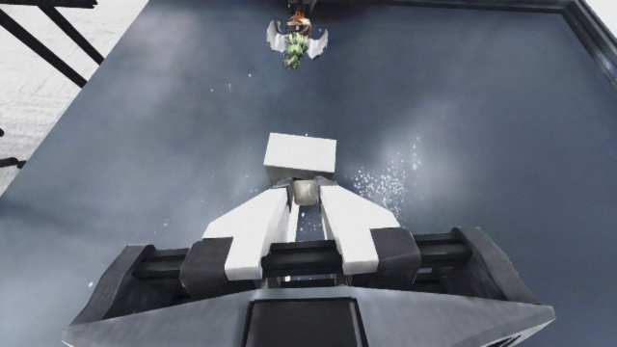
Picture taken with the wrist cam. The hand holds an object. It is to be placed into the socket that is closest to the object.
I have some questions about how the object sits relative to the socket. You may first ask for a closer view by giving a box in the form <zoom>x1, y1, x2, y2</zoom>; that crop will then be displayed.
<zoom>240, 140, 340, 240</zoom>
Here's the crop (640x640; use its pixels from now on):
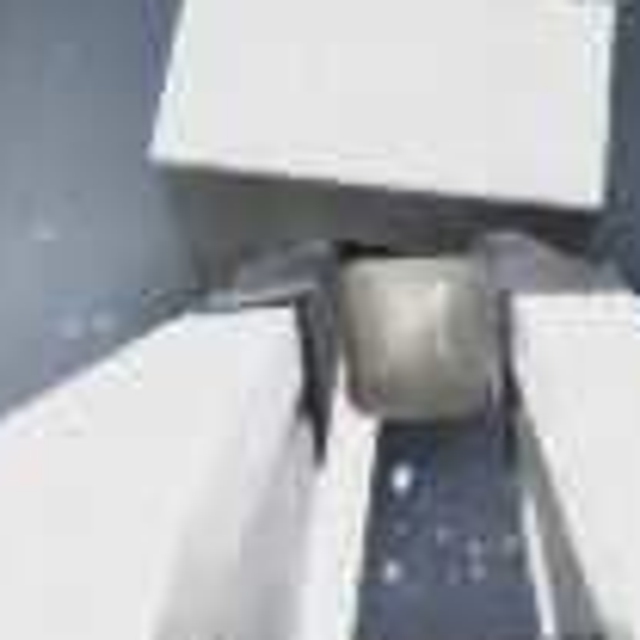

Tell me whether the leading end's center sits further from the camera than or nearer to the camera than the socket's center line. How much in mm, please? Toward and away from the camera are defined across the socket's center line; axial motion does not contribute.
11 mm nearer

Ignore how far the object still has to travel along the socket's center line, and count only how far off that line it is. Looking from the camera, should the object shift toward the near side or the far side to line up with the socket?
Far side

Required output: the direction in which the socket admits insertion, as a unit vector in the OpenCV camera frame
[0.10, -0.90, 0.41]

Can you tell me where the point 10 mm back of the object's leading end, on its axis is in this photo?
(413, 339)

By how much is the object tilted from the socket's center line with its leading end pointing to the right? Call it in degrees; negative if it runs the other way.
-9

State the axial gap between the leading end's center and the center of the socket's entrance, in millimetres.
4

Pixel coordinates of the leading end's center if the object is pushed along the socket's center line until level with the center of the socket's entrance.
(413, 236)

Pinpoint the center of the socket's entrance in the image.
(349, 259)

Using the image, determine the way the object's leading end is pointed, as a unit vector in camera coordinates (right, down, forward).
[-0.05, -0.91, 0.40]

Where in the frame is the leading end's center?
(410, 264)
